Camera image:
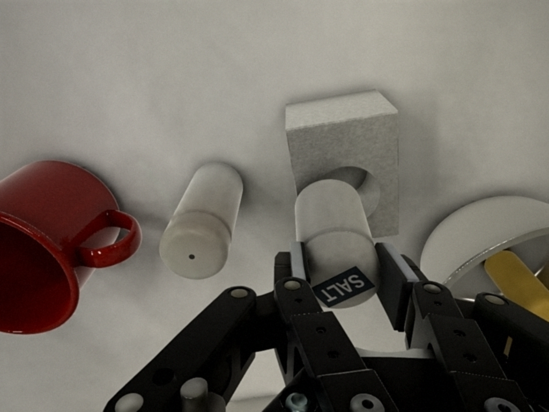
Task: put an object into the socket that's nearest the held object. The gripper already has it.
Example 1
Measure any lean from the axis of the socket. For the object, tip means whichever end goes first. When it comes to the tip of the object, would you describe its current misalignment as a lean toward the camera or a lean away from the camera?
Toward
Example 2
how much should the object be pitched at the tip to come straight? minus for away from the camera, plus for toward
-8°
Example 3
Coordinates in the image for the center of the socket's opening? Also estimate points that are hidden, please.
(346, 197)
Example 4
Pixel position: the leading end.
(327, 204)
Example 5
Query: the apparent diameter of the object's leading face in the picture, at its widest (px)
64
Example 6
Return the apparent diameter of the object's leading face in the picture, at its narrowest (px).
50
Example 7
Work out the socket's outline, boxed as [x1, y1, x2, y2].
[312, 166, 380, 225]
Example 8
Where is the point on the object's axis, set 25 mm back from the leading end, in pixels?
(332, 233)
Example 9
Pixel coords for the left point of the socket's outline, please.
(313, 205)
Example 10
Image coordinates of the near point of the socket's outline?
(338, 167)
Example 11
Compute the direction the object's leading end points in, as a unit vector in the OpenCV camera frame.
[0.01, -0.61, 0.79]
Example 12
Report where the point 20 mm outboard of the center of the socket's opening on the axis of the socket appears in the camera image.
(351, 215)
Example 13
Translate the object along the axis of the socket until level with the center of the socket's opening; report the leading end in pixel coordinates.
(326, 201)
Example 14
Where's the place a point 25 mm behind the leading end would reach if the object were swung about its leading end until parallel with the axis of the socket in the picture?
(332, 228)
